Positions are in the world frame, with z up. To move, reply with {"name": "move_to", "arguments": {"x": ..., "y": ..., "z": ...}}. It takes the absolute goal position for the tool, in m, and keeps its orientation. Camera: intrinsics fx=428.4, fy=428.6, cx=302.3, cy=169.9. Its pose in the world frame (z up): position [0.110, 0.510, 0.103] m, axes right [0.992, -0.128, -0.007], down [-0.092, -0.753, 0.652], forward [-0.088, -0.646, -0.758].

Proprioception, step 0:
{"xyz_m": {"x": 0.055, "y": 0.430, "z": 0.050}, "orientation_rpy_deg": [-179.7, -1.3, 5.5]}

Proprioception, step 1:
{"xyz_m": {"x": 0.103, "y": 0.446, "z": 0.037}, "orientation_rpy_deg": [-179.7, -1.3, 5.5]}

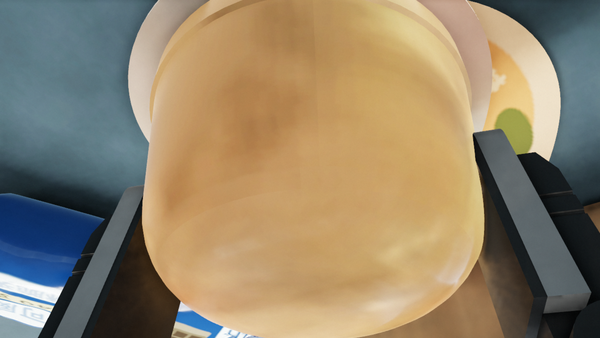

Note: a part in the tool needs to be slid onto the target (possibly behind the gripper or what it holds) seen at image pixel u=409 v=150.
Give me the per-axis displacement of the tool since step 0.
{"x": 0.048, "y": 0.016, "z": -0.013}
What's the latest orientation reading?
[-179.7, -1.3, 5.5]
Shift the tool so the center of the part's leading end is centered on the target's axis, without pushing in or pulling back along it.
{"name": "move_to", "arguments": {"x": 0.128, "y": 0.426, "z": 0.037}}
